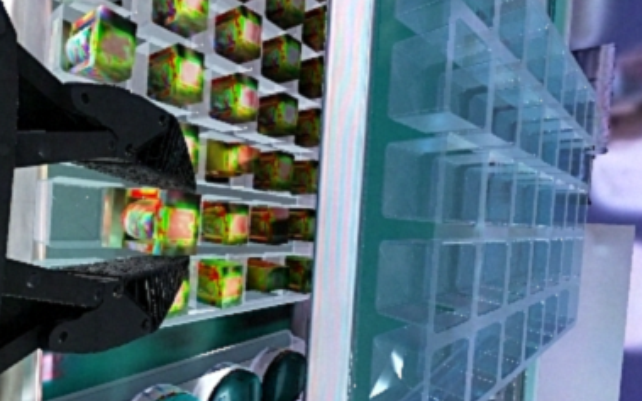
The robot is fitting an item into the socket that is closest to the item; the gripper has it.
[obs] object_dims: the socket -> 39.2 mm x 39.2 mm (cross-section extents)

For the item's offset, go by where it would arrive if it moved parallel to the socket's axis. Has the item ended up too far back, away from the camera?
Yes
